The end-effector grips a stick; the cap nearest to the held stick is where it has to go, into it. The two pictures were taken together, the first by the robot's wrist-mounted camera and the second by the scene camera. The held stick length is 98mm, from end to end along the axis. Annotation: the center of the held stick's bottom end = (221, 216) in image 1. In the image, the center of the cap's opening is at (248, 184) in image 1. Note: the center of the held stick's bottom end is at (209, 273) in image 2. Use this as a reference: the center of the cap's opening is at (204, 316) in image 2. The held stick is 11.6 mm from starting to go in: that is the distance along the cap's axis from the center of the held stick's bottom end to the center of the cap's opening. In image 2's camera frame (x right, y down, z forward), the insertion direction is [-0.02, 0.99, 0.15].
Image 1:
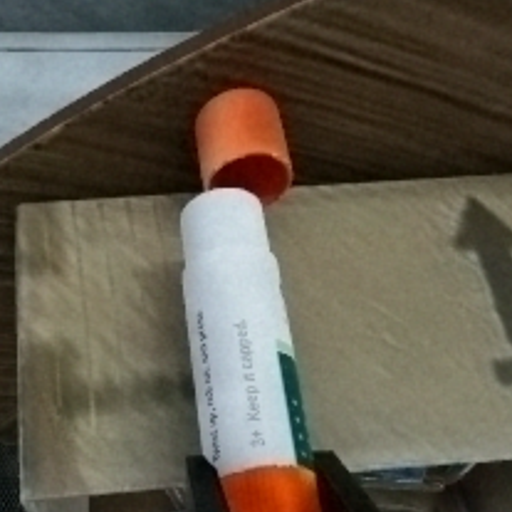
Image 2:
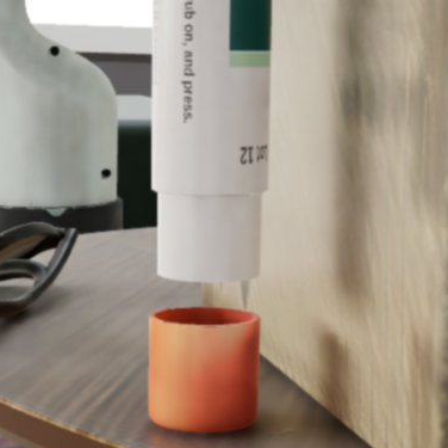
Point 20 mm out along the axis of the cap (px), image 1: (259, 240)
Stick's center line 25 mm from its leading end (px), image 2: (210, 163)
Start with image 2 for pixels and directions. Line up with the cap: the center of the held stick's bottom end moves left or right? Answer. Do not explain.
Left
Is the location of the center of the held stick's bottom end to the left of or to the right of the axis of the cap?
Right
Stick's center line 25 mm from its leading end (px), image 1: (232, 290)
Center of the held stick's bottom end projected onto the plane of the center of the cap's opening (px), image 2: (208, 323)
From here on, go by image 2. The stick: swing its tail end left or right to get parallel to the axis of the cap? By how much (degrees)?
0.3 degrees right
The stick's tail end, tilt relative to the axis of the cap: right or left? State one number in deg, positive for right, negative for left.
-0.3
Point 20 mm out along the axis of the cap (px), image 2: (206, 231)
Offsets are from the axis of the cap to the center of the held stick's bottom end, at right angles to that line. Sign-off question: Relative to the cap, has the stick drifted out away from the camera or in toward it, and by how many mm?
In toward the camera, 10.0 mm
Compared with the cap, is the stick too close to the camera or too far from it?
Too close
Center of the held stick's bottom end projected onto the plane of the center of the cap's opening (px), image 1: (215, 183)
